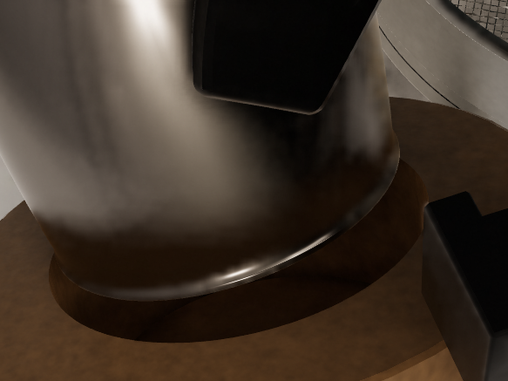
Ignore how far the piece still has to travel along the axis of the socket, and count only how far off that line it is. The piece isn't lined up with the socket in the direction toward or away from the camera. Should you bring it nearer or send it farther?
Nearer
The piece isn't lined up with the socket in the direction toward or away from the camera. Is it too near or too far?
Too far
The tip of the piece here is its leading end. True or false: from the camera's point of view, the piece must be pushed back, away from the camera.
False
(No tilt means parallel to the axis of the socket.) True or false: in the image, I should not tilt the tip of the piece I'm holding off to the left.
False
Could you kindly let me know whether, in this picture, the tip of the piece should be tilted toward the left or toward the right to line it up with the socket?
The tip should be tilted toward the left.
